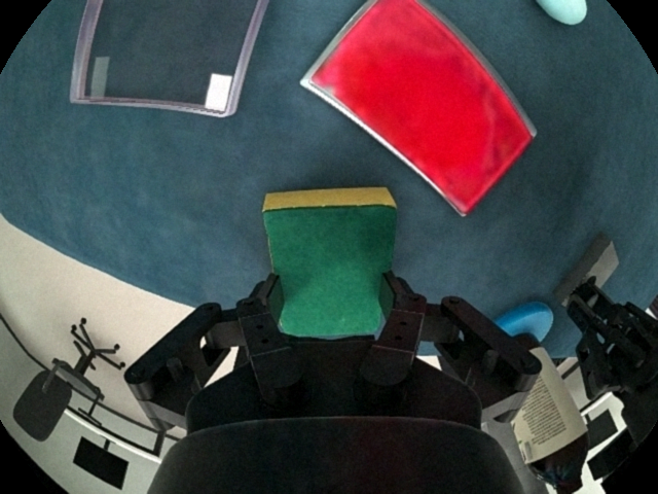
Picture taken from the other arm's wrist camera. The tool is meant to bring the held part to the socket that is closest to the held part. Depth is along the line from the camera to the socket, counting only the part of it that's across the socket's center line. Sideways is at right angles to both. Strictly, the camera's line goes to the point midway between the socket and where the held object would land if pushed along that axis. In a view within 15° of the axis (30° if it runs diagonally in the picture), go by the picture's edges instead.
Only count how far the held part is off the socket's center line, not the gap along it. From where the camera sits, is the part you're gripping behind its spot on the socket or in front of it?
In front
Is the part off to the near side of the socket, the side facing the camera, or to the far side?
near
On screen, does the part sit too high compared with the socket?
No
